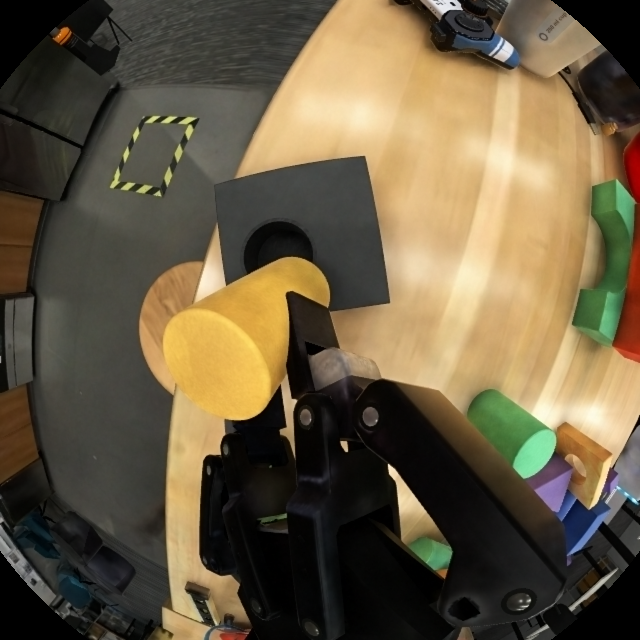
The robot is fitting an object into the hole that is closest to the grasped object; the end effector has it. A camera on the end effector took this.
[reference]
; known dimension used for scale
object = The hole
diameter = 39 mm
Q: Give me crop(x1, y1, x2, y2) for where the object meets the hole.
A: crop(130, 150, 380, 400)
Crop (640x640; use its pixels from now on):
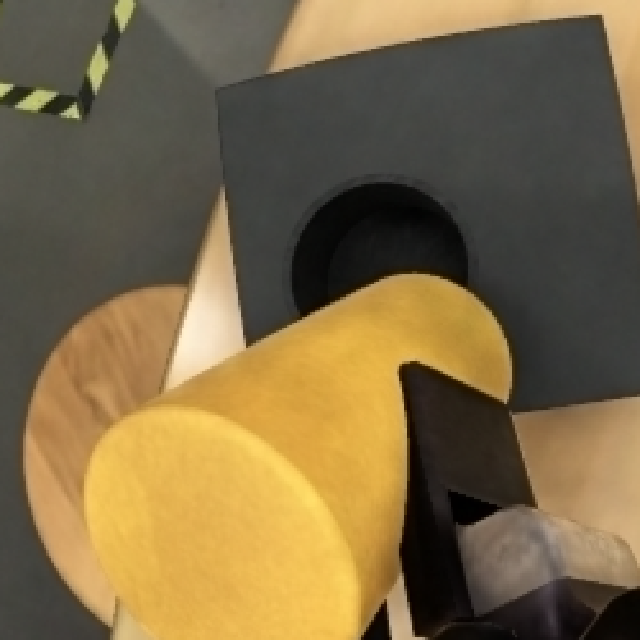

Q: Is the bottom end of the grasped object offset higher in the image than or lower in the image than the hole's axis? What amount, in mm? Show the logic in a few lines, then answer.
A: Leading end at (420, 365), hole at (377, 271)
Gap along the axis ≈ 8.2 mm
Pushed straight in, it lands at (425, 364)
Its miss has a component of 93.7 px toward the bottom of the picture
Scale that way ≈ 4.71 px/mm
Offset = 93.7 / 4.71 = 19.9 mm
So: 19.9 mm lower

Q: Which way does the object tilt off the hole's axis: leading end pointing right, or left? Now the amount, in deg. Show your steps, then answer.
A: Leading end at (420, 365)
50 mm back along its center line: (303, 474)
If it were straight, that would be at (363, 383)
The difference has a component of 68.2 px left
At about 7.19 px/mm, that's 68.2 / 7.19 = 9.5 mm
Its back end leans asin(9.5 / 50) = 11° that way, so its leading end points right
So: 11 degrees right

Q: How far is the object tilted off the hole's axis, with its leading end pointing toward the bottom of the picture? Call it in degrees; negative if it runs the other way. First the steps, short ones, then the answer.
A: Leading end at (420, 365)
50 mm back along its center line: (303, 474)
If it were straight, that would be at (363, 383)
The difference has a component of 94.1 px toward the bottom of the picture
At about 7.46 px/mm, that's 94.1 / 7.46 = 12.6 mm
Its back end leans asin(12.6 / 50) = 15° that way, so its leading end points toward the top of the picture
So: -15

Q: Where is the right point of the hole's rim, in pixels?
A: (469, 269)

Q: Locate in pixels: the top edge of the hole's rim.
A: (378, 181)

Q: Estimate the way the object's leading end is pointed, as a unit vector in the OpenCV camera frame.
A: [0.24, -0.38, 0.89]

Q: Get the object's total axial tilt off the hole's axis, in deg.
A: 18
